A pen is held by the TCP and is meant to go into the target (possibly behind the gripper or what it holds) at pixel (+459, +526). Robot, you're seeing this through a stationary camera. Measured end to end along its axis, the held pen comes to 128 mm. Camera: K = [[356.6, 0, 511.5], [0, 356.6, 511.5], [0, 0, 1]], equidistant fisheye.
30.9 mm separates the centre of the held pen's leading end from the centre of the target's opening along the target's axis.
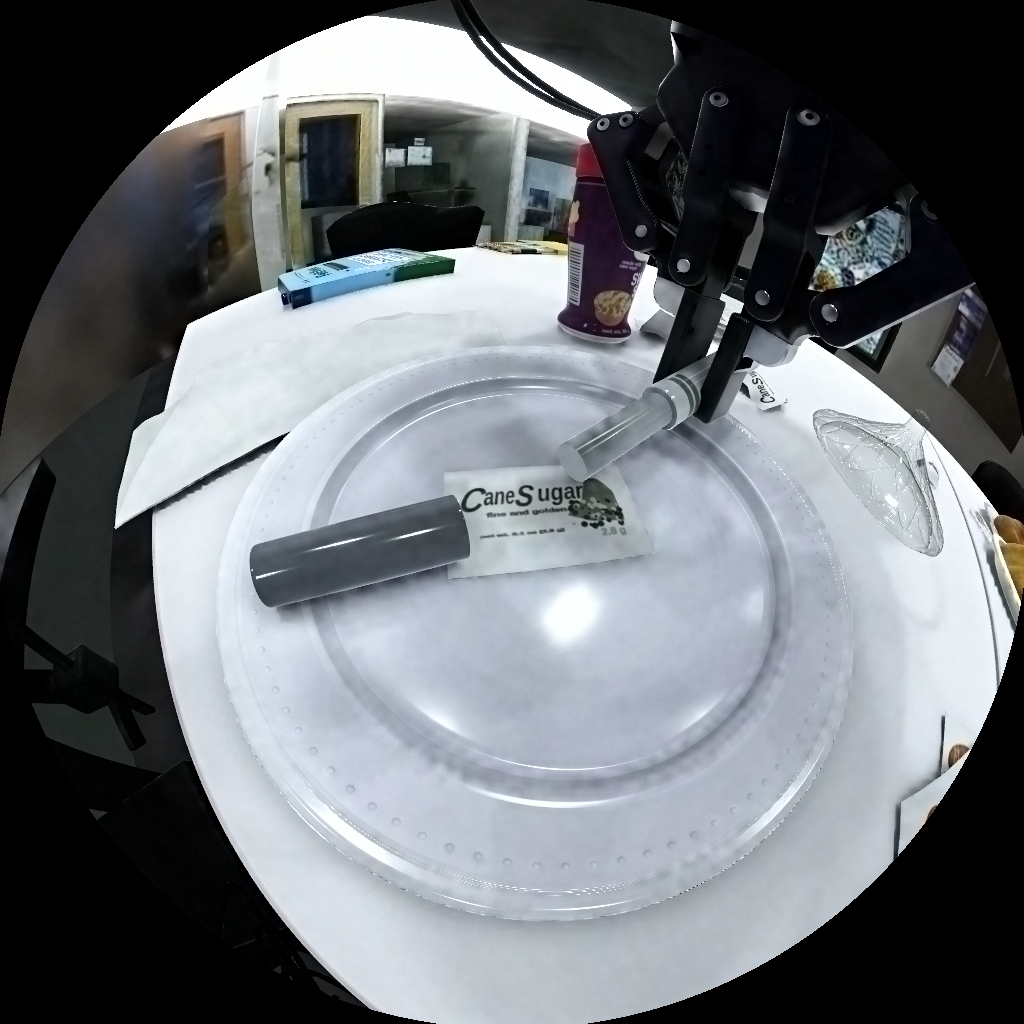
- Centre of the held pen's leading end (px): (571, 462)
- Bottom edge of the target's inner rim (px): (467, 557)
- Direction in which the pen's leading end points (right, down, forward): [-0.80, 0.52, -0.29]
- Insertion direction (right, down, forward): [-0.91, 0.23, -0.34]
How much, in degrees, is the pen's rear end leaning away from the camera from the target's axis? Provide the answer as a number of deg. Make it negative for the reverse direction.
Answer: -1.2
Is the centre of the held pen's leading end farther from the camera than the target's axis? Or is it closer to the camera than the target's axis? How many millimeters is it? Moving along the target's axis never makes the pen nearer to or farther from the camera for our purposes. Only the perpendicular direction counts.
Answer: Closer, 0.7 mm
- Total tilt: 17.9°
